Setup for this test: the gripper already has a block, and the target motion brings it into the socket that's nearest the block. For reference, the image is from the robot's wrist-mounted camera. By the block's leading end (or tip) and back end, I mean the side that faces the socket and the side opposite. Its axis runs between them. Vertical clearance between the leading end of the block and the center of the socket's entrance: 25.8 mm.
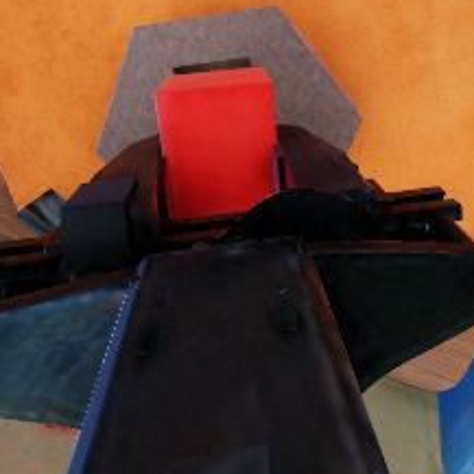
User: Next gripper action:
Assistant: Tilt the block's back end 11 degrees left, pivoting on its leading end. Twist it 4 degrees counterclockwise, as seen from its back end. Move the block 5.8 mm left. Then slide it straight in.

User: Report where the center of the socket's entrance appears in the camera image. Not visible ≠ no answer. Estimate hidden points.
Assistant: (224, 137)

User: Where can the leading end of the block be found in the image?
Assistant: (226, 158)

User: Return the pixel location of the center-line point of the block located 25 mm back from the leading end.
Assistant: (226, 190)

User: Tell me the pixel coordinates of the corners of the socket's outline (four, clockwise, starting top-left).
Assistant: (172, 67), (249, 56), (273, 202), (201, 210)

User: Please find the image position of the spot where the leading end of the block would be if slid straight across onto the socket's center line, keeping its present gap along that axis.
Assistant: (209, 159)

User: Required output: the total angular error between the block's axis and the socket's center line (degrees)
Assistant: 11 degrees
